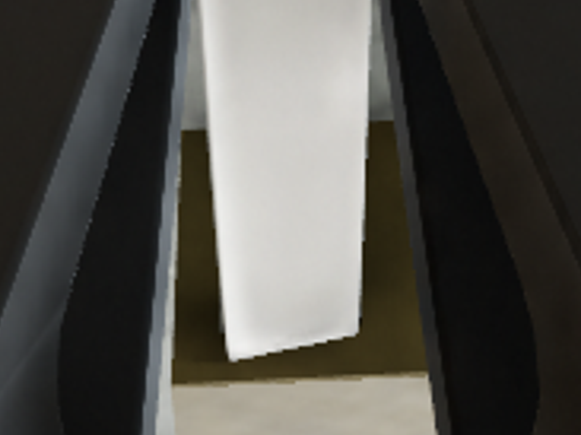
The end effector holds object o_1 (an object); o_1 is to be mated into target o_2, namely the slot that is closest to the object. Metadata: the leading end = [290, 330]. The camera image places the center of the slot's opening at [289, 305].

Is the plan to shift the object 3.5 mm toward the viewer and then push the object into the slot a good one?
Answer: Not yet. That move goes the wrong way. Turn the object 8° clockwise, as seen from its rear end. Shift the object 3.5 mm away from the viewer. Then push it straight in.
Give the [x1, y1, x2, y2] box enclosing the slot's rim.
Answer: [219, 278, 362, 333]
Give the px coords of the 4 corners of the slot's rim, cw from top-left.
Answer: [219, 284], [357, 278], [362, 326], [219, 333]
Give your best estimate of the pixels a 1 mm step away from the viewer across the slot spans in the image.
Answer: 7.3
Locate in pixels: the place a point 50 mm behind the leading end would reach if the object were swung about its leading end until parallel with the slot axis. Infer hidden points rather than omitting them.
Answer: [286, 93]
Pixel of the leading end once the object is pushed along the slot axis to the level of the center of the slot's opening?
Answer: [290, 331]
